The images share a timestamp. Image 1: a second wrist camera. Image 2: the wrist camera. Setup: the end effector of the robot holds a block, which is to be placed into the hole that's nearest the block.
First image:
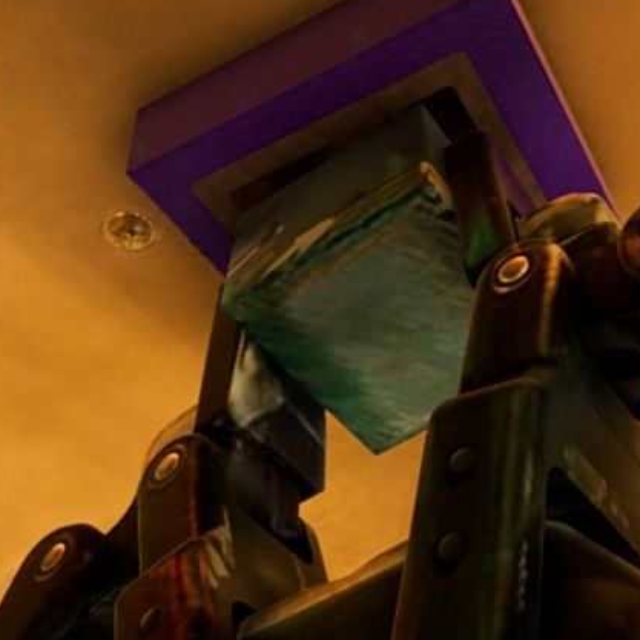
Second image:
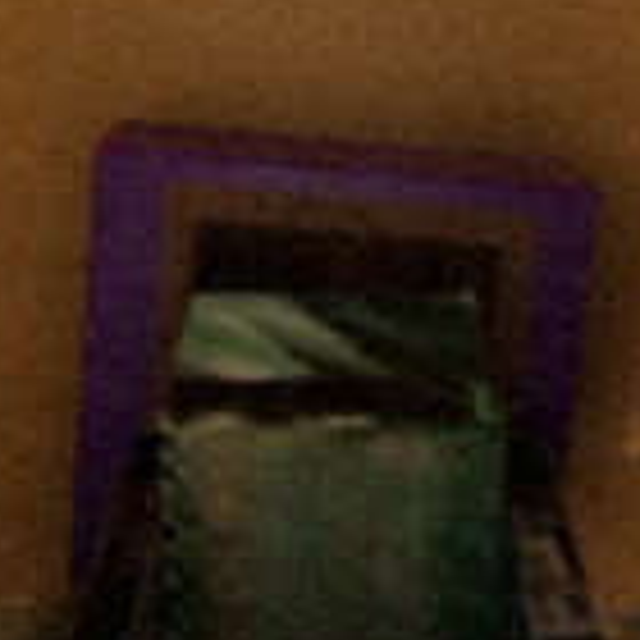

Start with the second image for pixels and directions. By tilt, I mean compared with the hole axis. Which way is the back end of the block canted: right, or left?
It's canted left.
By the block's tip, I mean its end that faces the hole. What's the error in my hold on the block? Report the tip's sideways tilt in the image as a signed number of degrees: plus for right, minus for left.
2°
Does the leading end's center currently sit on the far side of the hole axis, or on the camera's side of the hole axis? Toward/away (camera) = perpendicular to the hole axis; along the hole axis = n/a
far side
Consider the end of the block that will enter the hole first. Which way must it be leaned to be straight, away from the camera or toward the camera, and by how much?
Away from the camera, 7°
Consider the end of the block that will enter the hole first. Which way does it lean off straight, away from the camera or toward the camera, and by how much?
Toward the camera, 7°
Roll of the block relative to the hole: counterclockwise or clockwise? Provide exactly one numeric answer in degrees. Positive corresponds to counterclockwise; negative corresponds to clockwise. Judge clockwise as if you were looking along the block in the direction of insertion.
6
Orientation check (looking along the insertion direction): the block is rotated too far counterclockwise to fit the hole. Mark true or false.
True
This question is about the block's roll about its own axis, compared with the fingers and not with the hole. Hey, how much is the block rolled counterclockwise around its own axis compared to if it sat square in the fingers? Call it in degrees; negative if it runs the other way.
1
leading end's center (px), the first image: [394, 239]
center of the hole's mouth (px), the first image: [399, 229]
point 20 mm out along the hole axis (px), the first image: [410, 305]
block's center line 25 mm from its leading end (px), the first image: [399, 326]
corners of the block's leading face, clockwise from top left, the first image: [238, 213], [420, 98], [540, 263], [373, 357]
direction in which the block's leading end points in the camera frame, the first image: [-0.09, -0.58, 0.81]
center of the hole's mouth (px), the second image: [336, 391]
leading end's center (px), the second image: [337, 425]
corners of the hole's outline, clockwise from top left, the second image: [194, 218], [507, 245], [473, 558], [171, 531]
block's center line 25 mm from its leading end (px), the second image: [336, 556]
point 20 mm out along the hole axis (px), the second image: [339, 463]
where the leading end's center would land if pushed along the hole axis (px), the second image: [336, 408]
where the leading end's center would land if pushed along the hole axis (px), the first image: [392, 221]
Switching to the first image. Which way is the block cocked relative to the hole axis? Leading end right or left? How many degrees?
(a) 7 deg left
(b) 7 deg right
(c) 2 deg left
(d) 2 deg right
d
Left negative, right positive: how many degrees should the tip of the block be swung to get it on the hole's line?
-2°
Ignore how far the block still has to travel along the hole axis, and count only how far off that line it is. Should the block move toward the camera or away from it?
away
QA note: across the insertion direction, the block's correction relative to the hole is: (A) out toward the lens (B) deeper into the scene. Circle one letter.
B
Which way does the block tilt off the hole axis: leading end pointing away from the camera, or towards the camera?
away
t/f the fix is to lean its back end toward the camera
false
